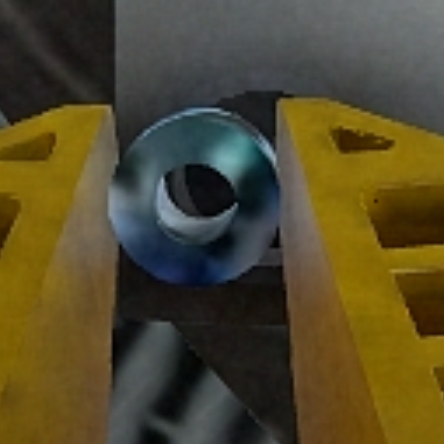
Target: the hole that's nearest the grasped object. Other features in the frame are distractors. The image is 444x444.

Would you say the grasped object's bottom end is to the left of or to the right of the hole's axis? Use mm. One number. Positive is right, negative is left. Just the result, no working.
-6.3
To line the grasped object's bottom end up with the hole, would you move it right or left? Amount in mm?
right, 6.3 mm
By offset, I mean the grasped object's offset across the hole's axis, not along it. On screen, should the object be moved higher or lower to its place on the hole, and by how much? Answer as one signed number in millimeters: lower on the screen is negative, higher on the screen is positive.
-1.7 mm
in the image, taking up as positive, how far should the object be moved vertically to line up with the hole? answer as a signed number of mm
-1.7 mm
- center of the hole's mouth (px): (263, 180)
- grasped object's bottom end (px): (203, 181)
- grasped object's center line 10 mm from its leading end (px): (196, 198)
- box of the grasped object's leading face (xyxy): [128, 107, 279, 253]
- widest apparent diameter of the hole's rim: 184 px
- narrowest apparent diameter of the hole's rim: 174 px
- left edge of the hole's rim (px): (172, 177)
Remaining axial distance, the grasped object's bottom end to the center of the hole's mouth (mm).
Unclear when looking along the axis: about 2 to 15 mm. A look from the side would settle it.
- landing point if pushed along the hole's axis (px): (213, 166)
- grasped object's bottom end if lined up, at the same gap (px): (256, 196)
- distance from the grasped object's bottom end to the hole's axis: 6.5 mm
